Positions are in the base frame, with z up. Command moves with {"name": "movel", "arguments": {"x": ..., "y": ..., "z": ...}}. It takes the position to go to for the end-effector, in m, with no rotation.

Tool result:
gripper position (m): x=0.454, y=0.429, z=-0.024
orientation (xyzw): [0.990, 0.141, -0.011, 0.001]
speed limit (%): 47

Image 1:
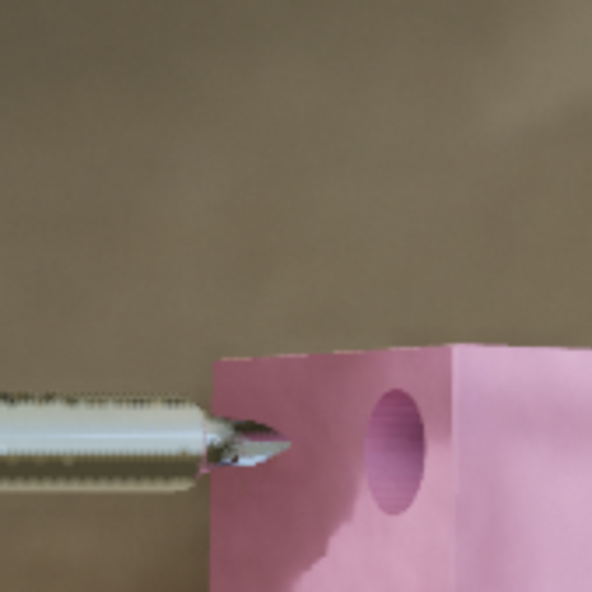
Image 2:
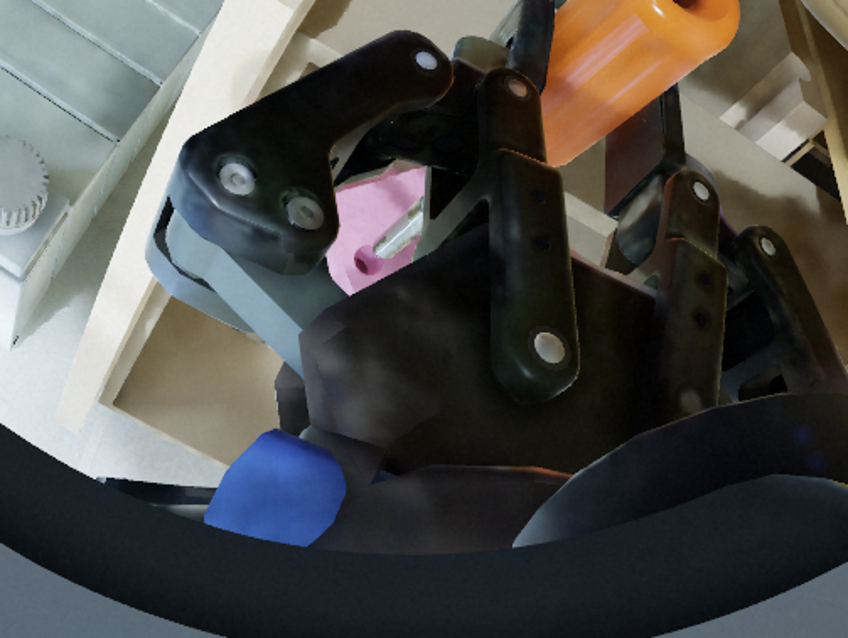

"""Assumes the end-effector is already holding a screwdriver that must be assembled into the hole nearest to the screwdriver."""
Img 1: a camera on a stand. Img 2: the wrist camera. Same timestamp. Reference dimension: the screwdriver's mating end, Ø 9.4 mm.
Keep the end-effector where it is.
{"name": "movel", "arguments": {"x": 0.454, "y": 0.429, "z": -0.024}}

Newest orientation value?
[0.990, 0.141, -0.011, 0.001]
